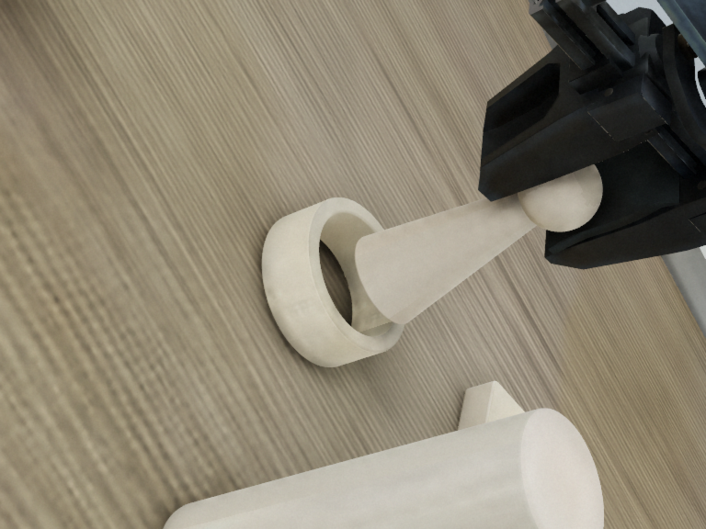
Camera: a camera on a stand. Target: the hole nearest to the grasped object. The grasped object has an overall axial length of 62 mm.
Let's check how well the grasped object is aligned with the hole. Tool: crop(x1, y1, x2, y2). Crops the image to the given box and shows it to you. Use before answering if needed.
crop(286, 60, 706, 480)
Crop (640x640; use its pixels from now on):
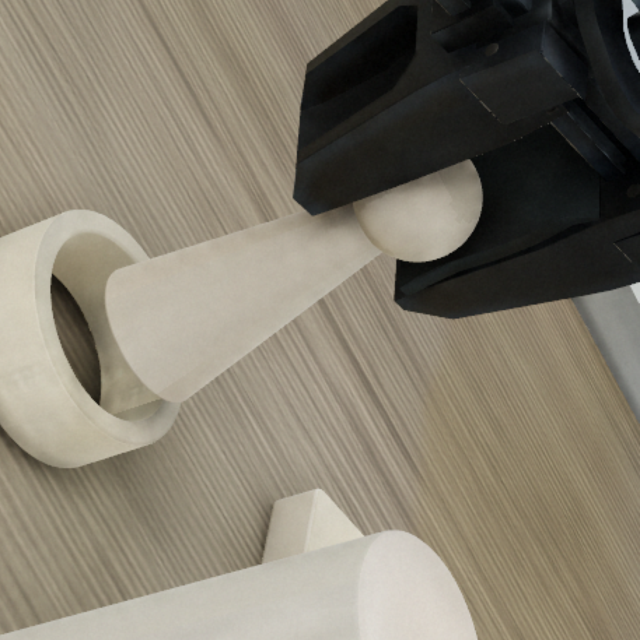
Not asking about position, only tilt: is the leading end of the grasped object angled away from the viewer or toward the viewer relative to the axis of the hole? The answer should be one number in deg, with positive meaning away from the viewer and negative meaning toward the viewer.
-5
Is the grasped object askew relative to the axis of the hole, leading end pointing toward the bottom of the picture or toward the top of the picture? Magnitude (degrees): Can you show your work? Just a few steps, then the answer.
Leading end at (148,336)
50 mm back along its center line: (405,203)
If it were straight, that would be at (410,244)
The difference has a component of 40.0 px toward the top of the picture
At about 6.49 px/mm, that's 40.0 / 6.49 = 6.2 mm
Its rear end leans asin(6.2 / 50) = 7° that way, so its leading end points toward the bottom of the picture
Answer: Down, 7°
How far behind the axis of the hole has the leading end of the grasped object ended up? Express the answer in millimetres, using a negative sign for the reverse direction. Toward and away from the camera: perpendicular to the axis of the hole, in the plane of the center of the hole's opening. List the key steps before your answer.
Leading end at (148,336), hole at (114,325)
Gap along the axis ≈ 5.4 mm
Pushed straight in, it lands at (122,345)
Its miss has a component of 1.3 px away from the viewer
Scale that way ≈ 3.23 px/mm
Offset = 1.3 / 3.23 = 0.4 mm
Answer: 0.4
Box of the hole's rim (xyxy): [52, 231, 172, 420]
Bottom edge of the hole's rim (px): (147,419)
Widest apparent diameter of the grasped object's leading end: 147 px
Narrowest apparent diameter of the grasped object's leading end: 65 px
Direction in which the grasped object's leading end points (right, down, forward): [-0.79, 0.42, 0.45]
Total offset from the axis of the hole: 3.6 mm
